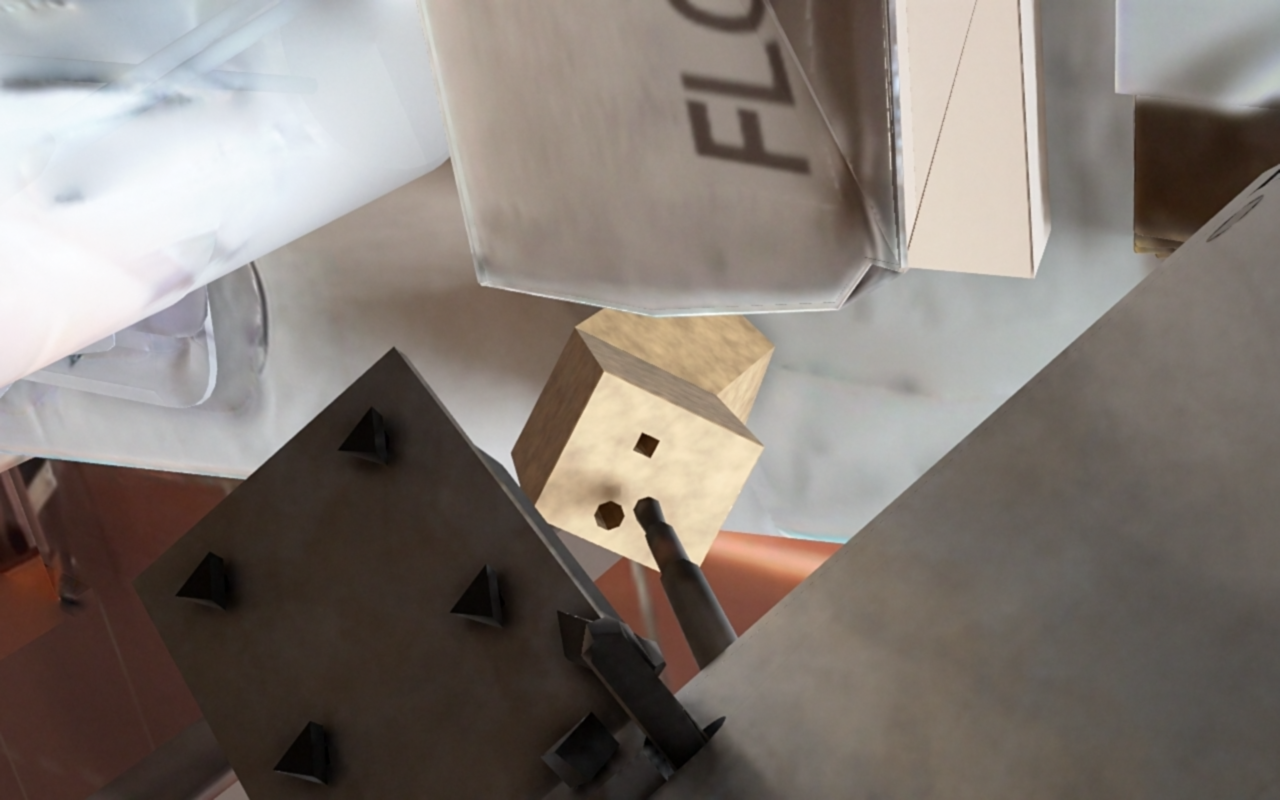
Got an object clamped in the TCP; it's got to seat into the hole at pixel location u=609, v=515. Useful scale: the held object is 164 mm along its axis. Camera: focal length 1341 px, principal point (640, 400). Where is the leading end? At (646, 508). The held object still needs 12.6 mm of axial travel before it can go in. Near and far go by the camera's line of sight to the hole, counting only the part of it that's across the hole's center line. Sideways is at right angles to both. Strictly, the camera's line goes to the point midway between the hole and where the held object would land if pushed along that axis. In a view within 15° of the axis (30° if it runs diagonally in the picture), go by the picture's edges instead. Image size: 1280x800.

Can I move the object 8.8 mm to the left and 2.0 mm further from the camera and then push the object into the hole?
Yes. It's already straight, so go ahead.
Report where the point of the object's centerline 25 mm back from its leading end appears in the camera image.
(663, 543)
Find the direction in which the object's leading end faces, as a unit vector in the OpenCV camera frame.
[-0.15, -0.23, 0.96]
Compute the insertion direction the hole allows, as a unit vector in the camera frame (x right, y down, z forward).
[-0.17, -0.24, 0.95]
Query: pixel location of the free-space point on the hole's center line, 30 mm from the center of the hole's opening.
(629, 559)
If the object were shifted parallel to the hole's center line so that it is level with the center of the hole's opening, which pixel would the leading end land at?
(637, 492)
